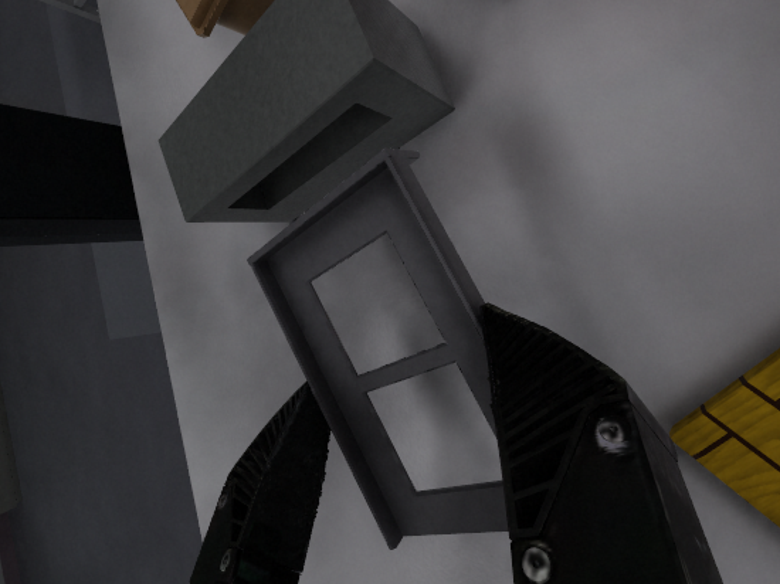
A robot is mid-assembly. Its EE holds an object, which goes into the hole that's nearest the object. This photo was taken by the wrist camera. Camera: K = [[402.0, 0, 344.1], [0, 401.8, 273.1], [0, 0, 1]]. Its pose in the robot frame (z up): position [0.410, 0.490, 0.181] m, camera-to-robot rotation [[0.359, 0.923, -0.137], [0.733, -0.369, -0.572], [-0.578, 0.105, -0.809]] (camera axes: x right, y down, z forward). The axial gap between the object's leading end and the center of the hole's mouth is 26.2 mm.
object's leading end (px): [324, 209]
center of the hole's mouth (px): [304, 166]
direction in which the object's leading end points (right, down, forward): [-0.46, -0.88, 0.10]
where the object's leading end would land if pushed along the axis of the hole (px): [302, 151]
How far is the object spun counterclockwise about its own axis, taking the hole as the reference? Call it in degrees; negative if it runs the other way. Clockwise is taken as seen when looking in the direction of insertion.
1
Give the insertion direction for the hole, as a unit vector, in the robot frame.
[-1.00, 0.00, 0.00]
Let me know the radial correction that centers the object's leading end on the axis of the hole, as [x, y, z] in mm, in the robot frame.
[0.0, -9.5, -10.9]
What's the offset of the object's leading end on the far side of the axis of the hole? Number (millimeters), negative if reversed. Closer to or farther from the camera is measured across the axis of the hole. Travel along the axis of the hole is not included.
-14.4
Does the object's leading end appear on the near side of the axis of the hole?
yes
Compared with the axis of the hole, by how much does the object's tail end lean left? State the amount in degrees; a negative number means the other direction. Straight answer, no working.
-6
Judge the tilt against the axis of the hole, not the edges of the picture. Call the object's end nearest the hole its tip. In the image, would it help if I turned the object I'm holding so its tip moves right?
Yes
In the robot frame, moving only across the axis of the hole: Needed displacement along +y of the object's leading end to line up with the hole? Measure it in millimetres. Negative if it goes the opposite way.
-9.5
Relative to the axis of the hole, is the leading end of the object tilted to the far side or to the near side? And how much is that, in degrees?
2° to the near side
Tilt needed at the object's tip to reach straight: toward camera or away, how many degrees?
Away, 2°
